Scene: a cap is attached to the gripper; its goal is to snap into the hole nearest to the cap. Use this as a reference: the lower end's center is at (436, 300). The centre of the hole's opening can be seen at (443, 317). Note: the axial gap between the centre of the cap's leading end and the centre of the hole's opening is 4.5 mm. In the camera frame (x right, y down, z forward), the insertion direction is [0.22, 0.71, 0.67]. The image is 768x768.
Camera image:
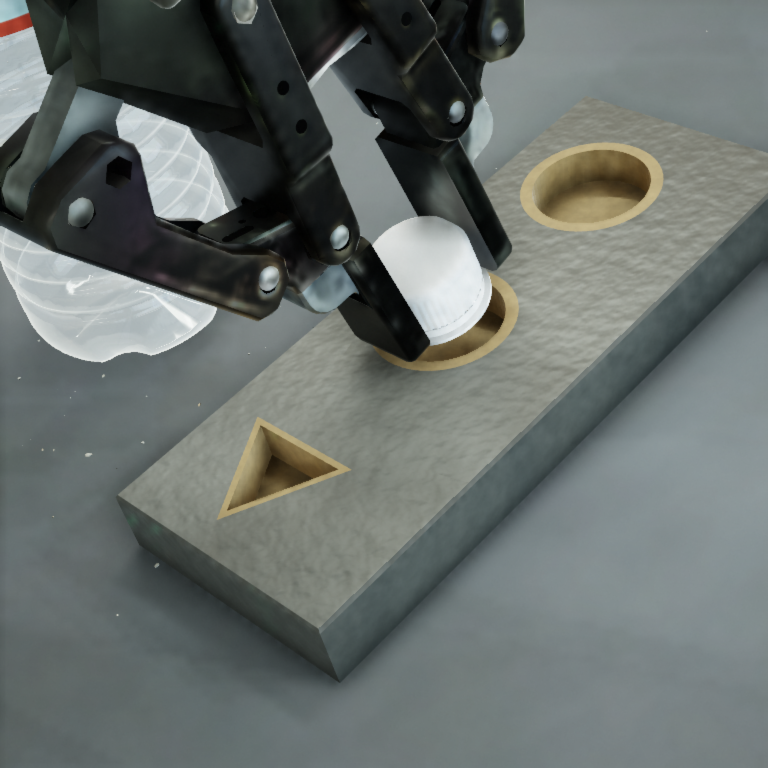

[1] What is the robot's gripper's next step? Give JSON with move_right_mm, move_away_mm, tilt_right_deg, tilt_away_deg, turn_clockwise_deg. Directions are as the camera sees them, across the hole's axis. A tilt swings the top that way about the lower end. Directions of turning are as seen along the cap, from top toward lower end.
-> {"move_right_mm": 0.6, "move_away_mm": -1.4, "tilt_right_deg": 7, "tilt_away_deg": 8, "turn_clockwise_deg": 0}
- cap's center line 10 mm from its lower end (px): (423, 273)
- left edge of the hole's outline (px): (382, 333)
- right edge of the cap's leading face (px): (491, 280)
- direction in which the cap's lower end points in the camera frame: [0.32, 0.57, 0.76]
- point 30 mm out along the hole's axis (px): (417, 218)
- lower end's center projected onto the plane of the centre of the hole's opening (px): (439, 314)
